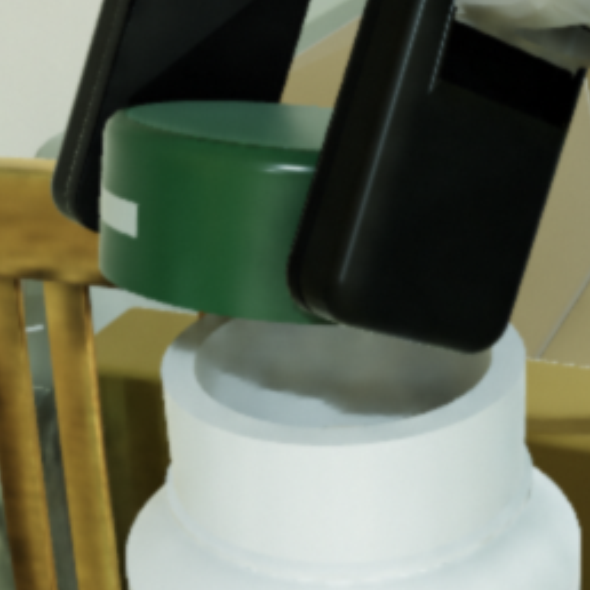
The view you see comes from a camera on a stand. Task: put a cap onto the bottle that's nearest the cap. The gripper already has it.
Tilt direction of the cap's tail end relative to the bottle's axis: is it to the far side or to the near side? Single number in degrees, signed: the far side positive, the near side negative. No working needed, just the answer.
10.4
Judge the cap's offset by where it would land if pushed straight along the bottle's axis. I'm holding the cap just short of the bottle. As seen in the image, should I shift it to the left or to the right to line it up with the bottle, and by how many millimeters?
To the right, 4.9 mm
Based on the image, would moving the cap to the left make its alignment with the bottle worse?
Yes
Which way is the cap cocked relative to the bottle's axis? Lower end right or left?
left
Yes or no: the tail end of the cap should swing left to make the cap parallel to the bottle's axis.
yes
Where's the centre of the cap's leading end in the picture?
(289, 274)
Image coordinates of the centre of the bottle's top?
(342, 354)
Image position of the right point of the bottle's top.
(524, 343)
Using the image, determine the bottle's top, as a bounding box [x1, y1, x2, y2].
[162, 280, 524, 445]
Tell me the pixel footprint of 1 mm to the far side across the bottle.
4.3
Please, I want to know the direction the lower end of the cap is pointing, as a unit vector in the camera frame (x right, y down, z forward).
[-0.08, 0.96, 0.28]
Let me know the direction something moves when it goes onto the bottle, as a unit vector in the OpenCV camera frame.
[0.06, 0.89, 0.45]
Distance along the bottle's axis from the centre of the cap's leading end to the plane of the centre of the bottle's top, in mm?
9.3 mm
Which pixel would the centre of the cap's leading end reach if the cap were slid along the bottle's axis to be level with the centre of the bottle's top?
(295, 356)
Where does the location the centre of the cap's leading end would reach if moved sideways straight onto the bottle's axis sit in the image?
(337, 272)
